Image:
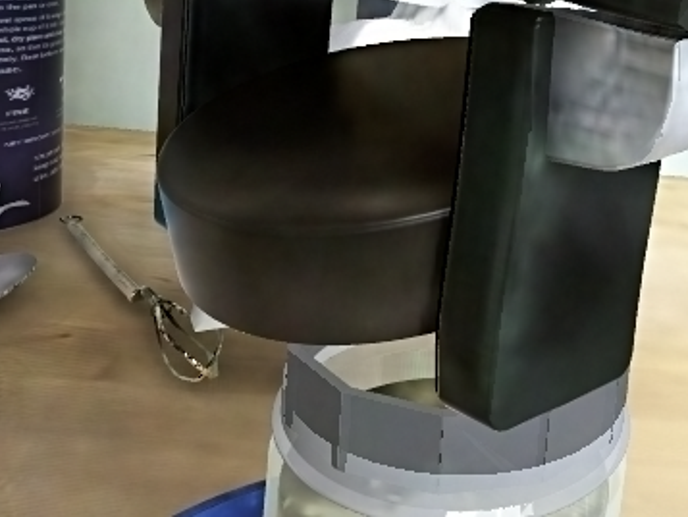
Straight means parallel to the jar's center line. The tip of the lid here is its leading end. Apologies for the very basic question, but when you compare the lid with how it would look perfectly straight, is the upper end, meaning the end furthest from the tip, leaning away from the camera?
No

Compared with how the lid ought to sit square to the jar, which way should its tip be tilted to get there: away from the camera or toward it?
Toward it

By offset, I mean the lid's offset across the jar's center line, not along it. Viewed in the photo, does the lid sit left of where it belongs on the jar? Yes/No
Yes

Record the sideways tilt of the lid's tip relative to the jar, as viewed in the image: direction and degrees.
Right, 10°

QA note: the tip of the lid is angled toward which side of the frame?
Right

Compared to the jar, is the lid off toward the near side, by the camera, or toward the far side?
Toward the near side, 8 mm.
